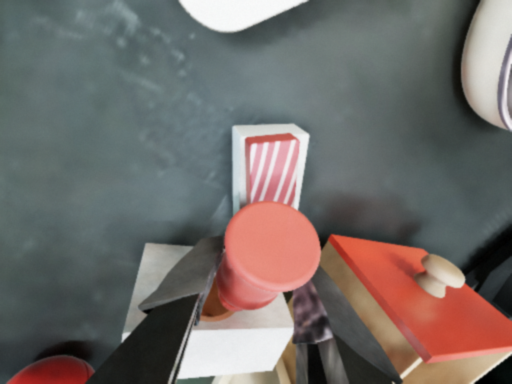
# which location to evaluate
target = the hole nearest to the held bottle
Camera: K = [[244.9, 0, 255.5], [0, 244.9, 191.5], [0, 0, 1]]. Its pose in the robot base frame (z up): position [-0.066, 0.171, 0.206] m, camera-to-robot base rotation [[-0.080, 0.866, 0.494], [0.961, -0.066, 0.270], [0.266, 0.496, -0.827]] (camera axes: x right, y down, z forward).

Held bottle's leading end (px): (236, 292)
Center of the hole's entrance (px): (209, 292)
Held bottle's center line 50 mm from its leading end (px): (258, 263)
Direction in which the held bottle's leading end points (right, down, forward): [-0.24, 0.55, 0.80]
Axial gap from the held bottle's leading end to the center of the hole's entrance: 5.8 mm
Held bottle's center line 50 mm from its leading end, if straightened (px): (262, 218)
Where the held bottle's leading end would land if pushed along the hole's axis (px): (233, 299)
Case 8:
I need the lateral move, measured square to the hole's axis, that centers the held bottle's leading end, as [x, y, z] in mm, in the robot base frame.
[-2.8, -12.8, -4.9]
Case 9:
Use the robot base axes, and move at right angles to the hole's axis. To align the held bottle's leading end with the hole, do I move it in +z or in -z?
-z
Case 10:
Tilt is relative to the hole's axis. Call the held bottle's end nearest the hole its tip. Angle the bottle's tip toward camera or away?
toward
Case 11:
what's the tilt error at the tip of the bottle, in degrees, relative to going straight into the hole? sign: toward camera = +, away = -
-28°
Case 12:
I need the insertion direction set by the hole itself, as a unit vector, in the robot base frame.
[0.98, -0.21, 0.00]
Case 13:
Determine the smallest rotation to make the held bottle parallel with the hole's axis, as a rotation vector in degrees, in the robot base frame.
[-6, -26, -9]
